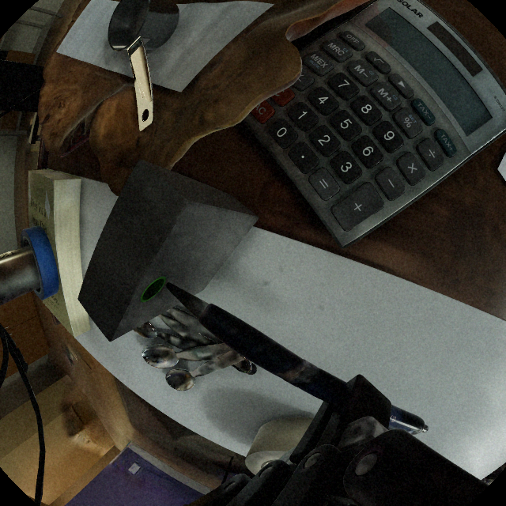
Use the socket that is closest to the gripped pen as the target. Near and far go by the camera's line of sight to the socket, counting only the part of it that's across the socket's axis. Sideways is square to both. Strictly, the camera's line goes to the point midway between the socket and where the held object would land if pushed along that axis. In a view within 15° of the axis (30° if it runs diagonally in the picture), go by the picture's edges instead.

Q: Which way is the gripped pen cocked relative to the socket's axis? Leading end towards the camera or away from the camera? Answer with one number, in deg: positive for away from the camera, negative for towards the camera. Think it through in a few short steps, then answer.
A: If it were straight, the gripped pen would be seen about 72° from end-on
It's seen about 74° from end-on
Its rear end leans 74 - 72 = 2° away from the camera, so its leading end points towards the camera
Answer: -2

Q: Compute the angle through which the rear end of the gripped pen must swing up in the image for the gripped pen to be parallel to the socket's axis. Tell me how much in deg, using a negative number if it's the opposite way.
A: -7
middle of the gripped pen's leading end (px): [166, 283]
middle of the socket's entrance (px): [153, 289]
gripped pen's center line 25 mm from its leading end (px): [224, 326]
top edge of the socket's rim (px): [163, 279]
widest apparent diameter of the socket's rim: 29 px
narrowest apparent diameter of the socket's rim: 10 px
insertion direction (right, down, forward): [-0.76, -0.64, 0.12]
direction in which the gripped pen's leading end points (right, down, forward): [-0.82, -0.56, 0.05]
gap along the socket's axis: 2.1 mm
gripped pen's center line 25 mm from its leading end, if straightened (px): [218, 333]
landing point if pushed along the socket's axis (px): [162, 279]
